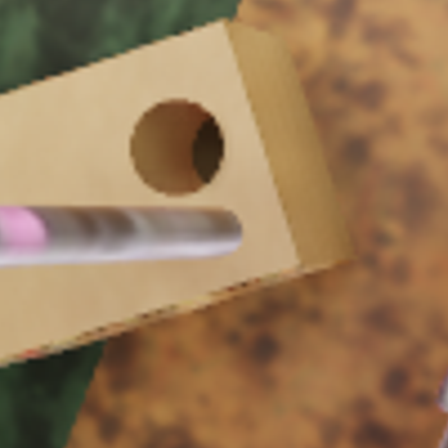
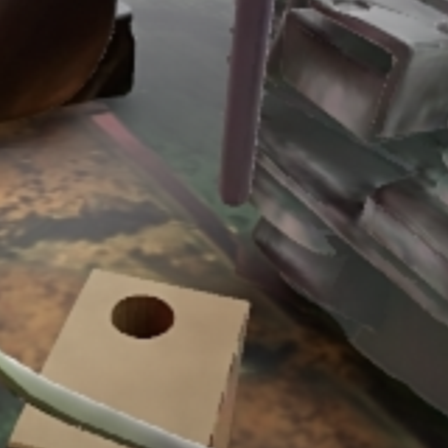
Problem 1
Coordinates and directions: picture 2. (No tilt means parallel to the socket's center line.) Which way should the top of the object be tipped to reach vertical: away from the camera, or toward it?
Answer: away
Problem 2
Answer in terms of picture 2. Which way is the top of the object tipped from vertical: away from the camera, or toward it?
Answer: toward
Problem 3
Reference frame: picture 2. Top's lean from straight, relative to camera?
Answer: 5° toward the camera.
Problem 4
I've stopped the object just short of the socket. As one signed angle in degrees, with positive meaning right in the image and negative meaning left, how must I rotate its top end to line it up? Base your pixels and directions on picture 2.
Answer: 3°
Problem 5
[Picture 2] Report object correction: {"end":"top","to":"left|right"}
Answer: {"end":"top","to":"right"}
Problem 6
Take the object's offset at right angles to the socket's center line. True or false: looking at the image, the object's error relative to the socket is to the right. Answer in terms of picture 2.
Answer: True
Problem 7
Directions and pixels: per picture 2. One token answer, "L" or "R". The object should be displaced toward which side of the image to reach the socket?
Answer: L
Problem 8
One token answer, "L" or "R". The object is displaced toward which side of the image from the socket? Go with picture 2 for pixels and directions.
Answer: R
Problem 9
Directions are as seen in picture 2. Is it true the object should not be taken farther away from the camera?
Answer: Yes
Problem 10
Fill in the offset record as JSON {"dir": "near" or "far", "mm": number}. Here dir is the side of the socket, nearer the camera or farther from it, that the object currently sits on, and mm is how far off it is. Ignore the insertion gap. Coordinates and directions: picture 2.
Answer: {"dir": "far", "mm": 4.6}
